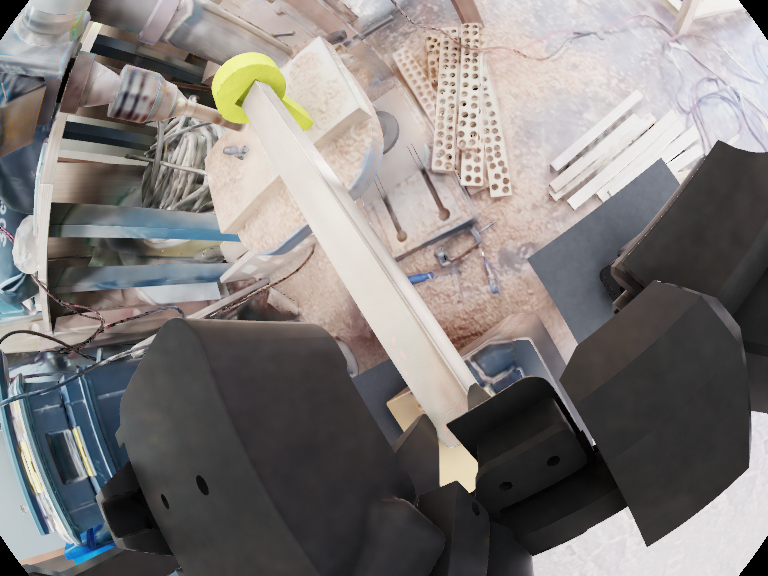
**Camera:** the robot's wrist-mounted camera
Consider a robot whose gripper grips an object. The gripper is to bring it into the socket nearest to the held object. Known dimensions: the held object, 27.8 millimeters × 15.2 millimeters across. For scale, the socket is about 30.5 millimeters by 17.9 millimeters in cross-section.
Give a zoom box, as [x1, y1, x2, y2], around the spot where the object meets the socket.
[220, 50, 330, 160]
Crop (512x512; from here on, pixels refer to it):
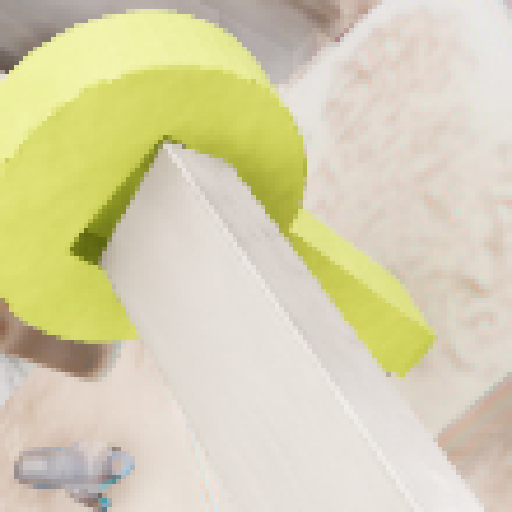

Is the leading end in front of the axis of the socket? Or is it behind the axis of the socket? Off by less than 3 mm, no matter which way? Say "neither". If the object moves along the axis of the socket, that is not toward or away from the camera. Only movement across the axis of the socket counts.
neither

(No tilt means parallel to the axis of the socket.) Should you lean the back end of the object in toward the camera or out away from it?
away

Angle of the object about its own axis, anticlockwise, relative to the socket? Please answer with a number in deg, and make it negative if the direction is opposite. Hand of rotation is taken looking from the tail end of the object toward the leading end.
+11

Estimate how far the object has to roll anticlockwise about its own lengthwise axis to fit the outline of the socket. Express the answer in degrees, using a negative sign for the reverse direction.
-11

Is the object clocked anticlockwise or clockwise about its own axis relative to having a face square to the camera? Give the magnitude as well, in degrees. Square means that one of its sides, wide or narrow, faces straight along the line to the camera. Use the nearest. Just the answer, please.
34° anticlockwise

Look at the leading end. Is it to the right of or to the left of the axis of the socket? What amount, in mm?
3 mm right

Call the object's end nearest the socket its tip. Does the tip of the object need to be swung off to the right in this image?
Yes.

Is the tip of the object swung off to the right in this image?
No.
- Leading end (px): (162, 211)
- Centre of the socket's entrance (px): (147, 210)
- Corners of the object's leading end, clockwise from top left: (164, 141), (229, 161), (162, 278), (97, 262)
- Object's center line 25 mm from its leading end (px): (199, 269)
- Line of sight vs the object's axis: 33°
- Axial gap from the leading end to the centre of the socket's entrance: 4 mm
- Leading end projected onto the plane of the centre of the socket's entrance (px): (157, 201)
